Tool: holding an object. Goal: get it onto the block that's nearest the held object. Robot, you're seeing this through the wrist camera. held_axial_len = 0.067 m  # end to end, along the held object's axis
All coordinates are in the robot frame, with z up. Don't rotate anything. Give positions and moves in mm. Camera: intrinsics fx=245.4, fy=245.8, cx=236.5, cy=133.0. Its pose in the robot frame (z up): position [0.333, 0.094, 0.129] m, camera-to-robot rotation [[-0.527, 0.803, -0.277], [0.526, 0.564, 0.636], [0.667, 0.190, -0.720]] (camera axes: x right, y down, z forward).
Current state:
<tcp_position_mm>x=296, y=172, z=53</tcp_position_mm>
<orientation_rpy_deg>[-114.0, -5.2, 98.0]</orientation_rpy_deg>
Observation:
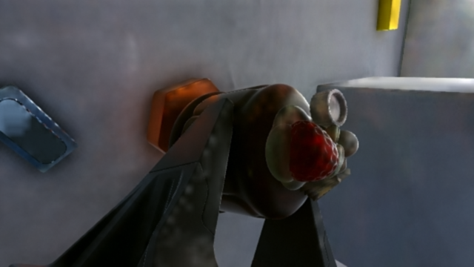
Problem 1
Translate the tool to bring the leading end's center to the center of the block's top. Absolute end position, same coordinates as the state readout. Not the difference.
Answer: x=290, y=161, z=39
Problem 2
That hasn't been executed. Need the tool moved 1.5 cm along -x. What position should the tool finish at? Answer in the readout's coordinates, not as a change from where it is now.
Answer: x=281, y=172, z=53
